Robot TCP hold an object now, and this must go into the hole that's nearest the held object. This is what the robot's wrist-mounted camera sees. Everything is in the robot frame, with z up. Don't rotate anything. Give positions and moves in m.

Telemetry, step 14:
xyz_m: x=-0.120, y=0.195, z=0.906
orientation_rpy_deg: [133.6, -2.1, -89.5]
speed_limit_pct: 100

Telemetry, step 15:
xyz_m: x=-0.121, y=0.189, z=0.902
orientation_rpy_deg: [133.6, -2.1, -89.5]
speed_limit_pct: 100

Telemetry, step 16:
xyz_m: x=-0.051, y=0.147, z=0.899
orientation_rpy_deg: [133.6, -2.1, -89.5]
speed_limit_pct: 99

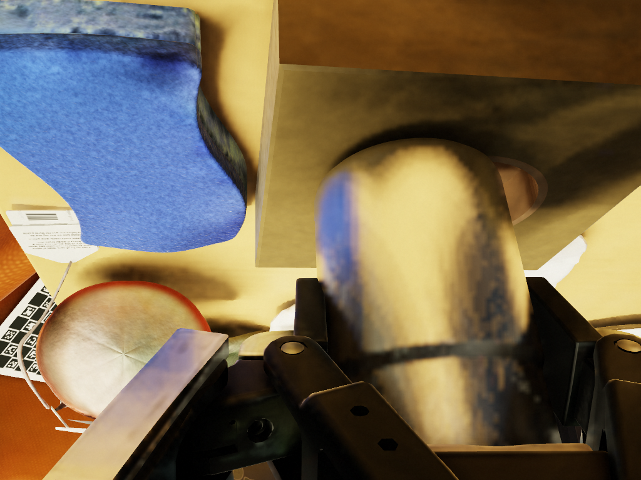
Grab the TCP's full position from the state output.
x=-0.051, y=0.147, z=0.899
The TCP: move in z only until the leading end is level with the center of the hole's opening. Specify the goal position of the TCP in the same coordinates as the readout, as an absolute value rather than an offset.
x=-0.051, y=0.147, z=0.896
